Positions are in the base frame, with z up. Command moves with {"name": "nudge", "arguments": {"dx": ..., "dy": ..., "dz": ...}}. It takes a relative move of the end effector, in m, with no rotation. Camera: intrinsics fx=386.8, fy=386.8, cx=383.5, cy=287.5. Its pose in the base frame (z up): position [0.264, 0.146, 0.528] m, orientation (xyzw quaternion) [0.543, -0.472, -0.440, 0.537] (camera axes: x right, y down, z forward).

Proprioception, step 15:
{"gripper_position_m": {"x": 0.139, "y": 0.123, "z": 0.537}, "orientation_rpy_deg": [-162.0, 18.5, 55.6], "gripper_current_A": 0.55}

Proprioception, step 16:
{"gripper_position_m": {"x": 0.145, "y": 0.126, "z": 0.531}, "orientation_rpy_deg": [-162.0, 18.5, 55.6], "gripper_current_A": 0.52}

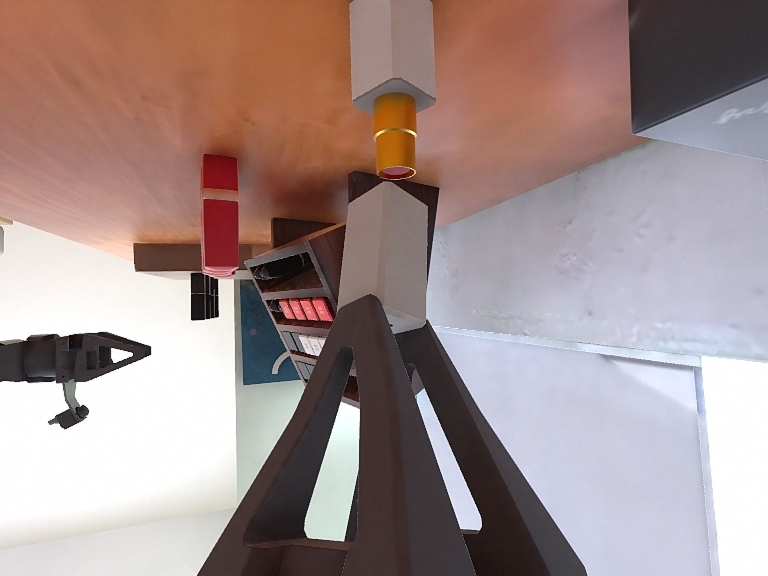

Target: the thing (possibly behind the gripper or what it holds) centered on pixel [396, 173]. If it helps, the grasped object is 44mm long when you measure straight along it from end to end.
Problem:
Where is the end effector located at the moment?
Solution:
{"x": 0.145, "y": 0.126, "z": 0.531}

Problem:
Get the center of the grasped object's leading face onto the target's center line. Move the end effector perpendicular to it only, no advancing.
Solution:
{"name": "nudge", "arguments": {"dx": 0.009, "dy": -0.001, "dz": 0.000}}

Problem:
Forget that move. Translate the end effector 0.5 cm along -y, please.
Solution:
{"name": "nudge", "arguments": {"dx": 0.000, "dy": -0.005, "dz": 0.000}}
